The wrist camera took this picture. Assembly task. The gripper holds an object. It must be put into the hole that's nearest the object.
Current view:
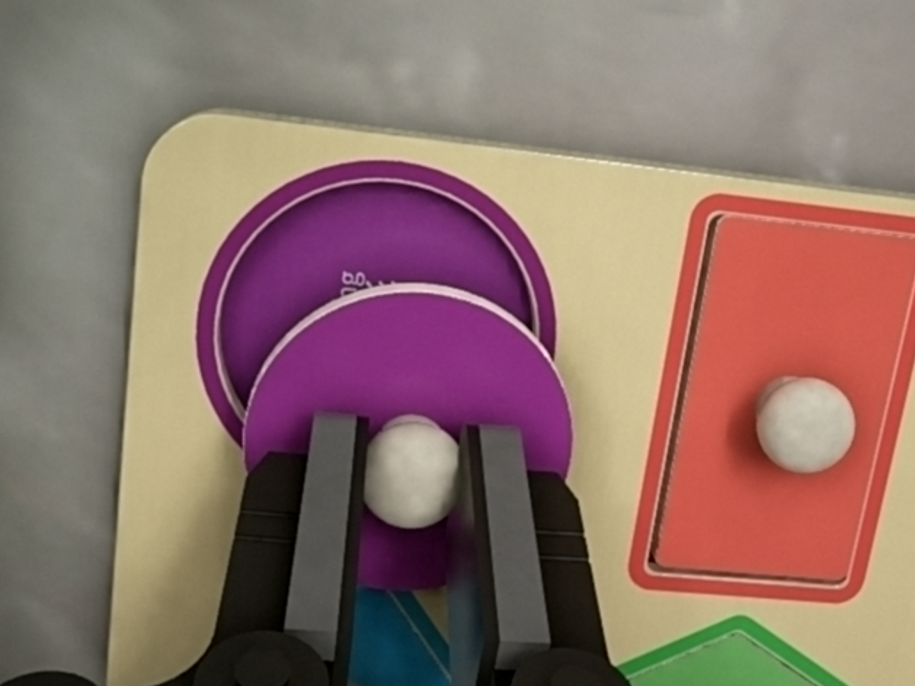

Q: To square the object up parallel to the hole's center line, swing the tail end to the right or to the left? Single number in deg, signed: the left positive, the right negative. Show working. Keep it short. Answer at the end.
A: Leading end at (409,436)
10 mm back along its center line: (412,471)
If it were straight, that would be at (413,466)
The difference has a component of 1.7 px to the left
At about 8.17 px/mm, that's 1.7 / 8.17 = 0.2 mm
Its tail end leans asin(0.2 / 10) = 1° that way, so its leading end points to the right
So: -1

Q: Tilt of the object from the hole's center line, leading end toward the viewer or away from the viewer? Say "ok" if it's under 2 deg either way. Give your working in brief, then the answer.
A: If it were straight, the object would be seen about 21° from end-on
It's seen about 25° from end-on
Its tail end leans 25 - 21 = 4° away from the viewer, so its leading end points toward the viewer
So: Toward

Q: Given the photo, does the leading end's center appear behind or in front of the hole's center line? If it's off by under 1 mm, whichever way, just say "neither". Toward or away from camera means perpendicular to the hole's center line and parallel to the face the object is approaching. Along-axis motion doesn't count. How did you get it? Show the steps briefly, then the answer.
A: Leading end at (409,436), hole at (378,338)
Gap along the axis ≈ 10.1 mm
Pushed straight in, it lands at (405,410)
Its miss has a component of 74.1 px away from the viewer
Scale that way ≈ 6.91 px/mm
Offset = 74.1 / 6.91 = 10.7 mm
So: Behind
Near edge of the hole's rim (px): (361,181)
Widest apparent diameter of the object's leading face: 325 px
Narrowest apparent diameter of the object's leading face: 293 px
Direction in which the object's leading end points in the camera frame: [-0.10, -0.31, 0.94]
